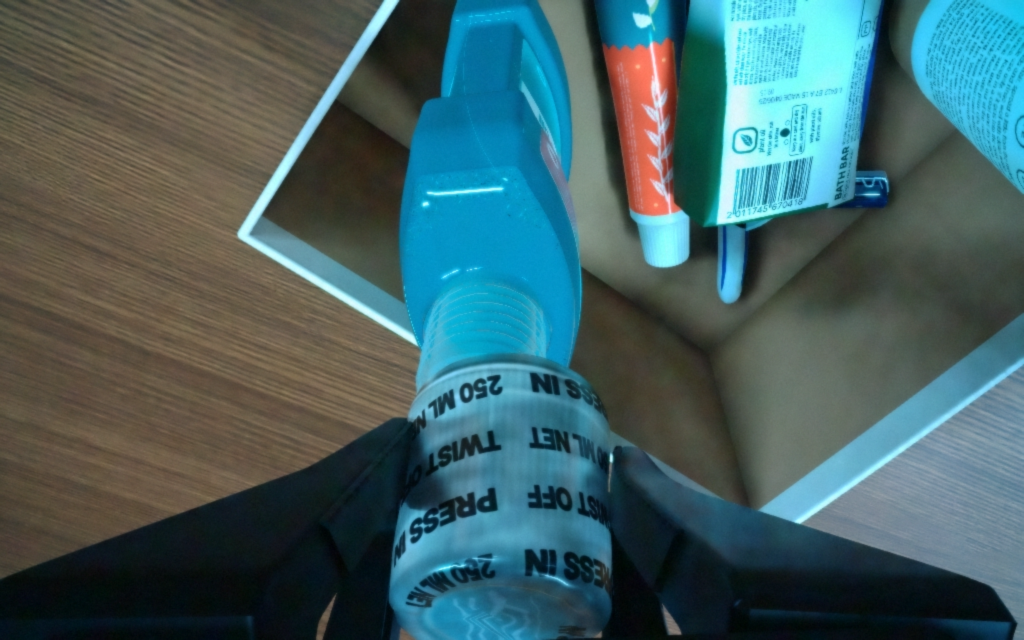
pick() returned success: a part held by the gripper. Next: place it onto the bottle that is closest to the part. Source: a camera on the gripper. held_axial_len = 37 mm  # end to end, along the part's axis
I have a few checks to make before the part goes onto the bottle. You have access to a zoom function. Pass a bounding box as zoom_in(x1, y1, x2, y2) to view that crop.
zoom_in(270, 90, 820, 640)
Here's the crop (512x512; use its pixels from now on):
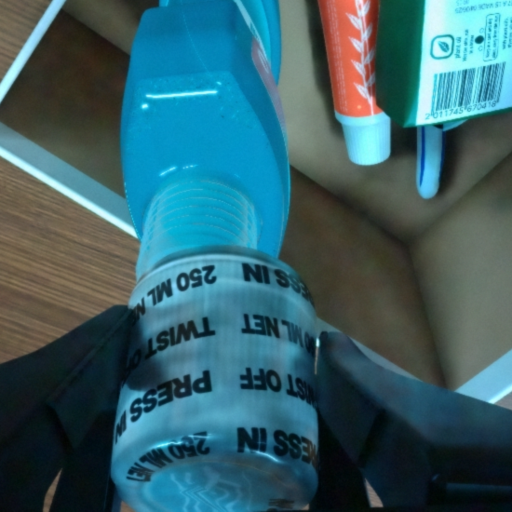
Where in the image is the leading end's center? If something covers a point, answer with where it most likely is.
(222, 297)
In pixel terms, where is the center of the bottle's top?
(194, 292)
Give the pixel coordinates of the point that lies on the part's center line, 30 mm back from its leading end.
(216, 454)
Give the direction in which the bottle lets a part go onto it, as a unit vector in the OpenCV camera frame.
[0.03, -0.56, 0.83]
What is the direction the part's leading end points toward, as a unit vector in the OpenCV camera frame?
[0.03, -0.74, 0.67]
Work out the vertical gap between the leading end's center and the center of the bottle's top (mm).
13.6 mm
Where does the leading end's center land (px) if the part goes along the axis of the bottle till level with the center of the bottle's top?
(224, 252)
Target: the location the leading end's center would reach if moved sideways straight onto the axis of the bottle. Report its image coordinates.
(190, 338)
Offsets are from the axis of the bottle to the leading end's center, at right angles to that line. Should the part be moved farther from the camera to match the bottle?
Yes
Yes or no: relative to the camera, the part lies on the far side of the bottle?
No
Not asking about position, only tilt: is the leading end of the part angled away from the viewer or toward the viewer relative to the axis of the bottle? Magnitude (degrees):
toward, 13.4°
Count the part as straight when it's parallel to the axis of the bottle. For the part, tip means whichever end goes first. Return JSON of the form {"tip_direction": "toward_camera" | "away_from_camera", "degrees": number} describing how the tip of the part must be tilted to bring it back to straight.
{"tip_direction": "away_from_camera", "degrees": 13.4}
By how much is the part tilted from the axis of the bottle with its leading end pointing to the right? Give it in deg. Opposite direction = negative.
-1.1
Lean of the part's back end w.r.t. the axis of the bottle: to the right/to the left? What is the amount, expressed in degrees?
right, 1.1°
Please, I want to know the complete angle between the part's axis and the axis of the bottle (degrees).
13.5°
